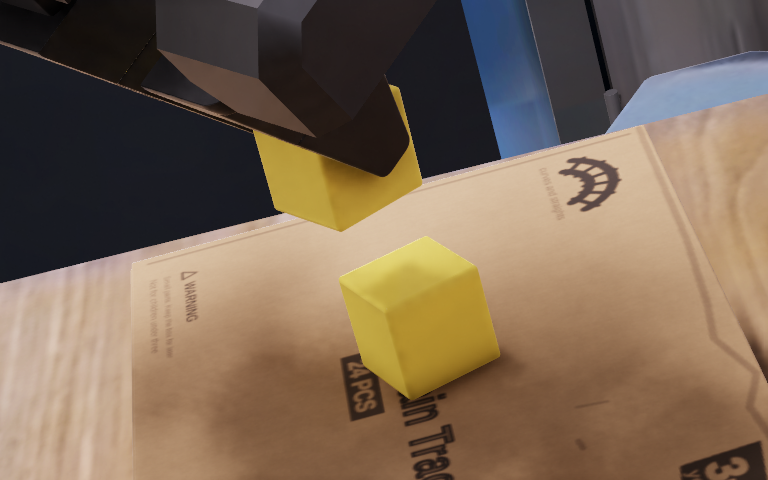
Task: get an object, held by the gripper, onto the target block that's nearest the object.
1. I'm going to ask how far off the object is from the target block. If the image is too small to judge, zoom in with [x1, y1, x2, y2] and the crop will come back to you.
[180, 100, 540, 460]
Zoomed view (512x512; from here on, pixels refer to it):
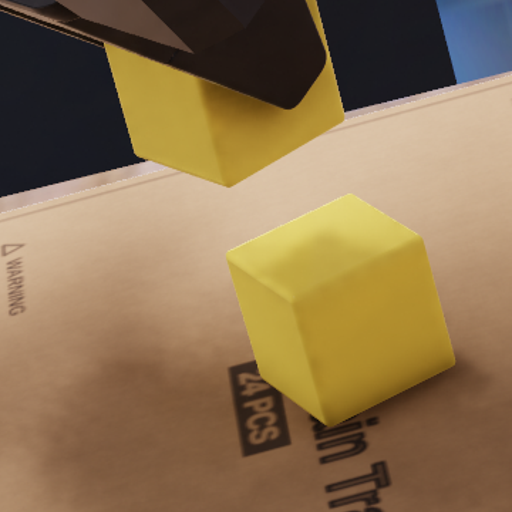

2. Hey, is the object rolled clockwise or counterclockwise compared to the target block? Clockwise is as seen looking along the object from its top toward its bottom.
counterclockwise

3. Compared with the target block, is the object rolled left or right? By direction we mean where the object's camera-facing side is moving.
right

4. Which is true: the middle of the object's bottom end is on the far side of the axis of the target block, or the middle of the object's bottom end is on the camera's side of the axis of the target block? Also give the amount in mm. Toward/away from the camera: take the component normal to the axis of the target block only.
camera's side, 5 mm

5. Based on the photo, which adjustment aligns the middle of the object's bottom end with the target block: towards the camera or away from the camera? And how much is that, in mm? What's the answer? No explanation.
away, 5 mm

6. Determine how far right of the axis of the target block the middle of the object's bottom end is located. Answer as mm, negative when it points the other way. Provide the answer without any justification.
-8

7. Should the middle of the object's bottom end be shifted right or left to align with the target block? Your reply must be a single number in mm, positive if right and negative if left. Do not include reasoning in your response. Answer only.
8

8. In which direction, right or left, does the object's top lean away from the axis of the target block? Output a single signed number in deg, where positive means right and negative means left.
1

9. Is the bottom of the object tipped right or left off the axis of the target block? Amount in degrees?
left, 1°

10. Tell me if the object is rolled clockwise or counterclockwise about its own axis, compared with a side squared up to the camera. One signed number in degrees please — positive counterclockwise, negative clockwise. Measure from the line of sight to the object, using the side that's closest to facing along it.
33
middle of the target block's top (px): (322, 243)
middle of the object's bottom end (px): (240, 139)
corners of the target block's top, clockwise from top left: (221, 251), (351, 189), (425, 235), (291, 299)
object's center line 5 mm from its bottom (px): (233, 112)
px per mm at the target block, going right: 6.0
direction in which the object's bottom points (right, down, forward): [0.23, 0.87, 0.44]
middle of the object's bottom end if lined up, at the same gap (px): (285, 113)
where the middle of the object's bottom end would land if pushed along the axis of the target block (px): (278, 270)
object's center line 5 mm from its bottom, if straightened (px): (232, 112)
